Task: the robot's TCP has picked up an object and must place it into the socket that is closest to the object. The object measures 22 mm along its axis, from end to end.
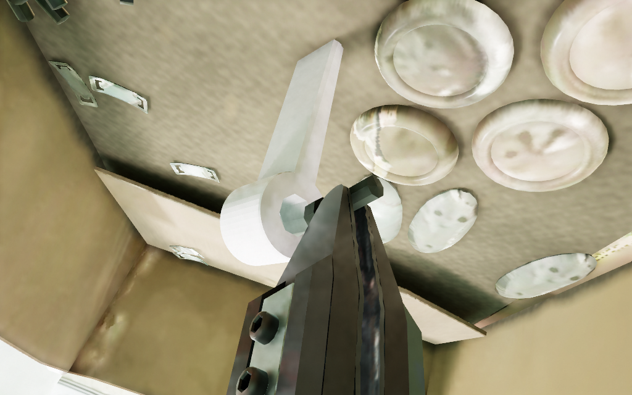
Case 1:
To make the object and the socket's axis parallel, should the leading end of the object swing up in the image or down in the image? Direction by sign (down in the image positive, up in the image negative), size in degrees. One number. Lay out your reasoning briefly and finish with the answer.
Leading end at (316, 218)
20 mm back along its center line: (370, 189)
If it were straight, that would be at (374, 206)
The difference has a component of 17.4 px up in the image
At about 4.23 px/mm, that's 17.4 / 4.23 = 4.1 mm
Its tail end leans asin(4.1 / 20) = 12° that way, so its leading end points down in the image
Final answer: -12
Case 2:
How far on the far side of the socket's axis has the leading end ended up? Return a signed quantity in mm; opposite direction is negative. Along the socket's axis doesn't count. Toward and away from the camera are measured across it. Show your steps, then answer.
Leading end at (316, 218), socket at (296, 215)
Gap along the axis ≈ 7.0 mm
Pushed straight in, it lands at (299, 222)
Its miss has a component of 1.5 px farther from the camera
Scale that way ≈ 2.69 px/mm
Offset = 1.5 / 2.69 = 0.6 mm
Final answer: 0.6
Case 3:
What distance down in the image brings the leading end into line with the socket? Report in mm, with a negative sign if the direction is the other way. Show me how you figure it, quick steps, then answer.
Leading end at (316, 218), socket at (296, 215)
Gap along the axis ≈ 7.0 mm
Pushed straight in, it lands at (299, 222)
Its miss has a component of 7.8 px down in the image
Scale that way ≈ 3.6 px/mm
Offset = 7.8 / 3.6 = 2.2 mm
Final answer: -2.2
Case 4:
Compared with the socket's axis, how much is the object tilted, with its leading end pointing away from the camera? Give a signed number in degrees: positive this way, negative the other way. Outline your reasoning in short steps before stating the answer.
Leading end at (316, 218)
20 mm back along its center line: (370, 189)
If it were straight, that would be at (374, 206)
The difference has a component of 1.9 px farther from the camera
At about 2.64 px/mm, that's 1.9 / 2.64 = 0.7 mm
Its tail end leans asin(0.7 / 20) = 2° that way, so its leading end points closer to the camera
Final answer: -2
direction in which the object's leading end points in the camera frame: [-0.65, 0.38, 0.66]
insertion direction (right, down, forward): [-0.68, 0.18, 0.71]
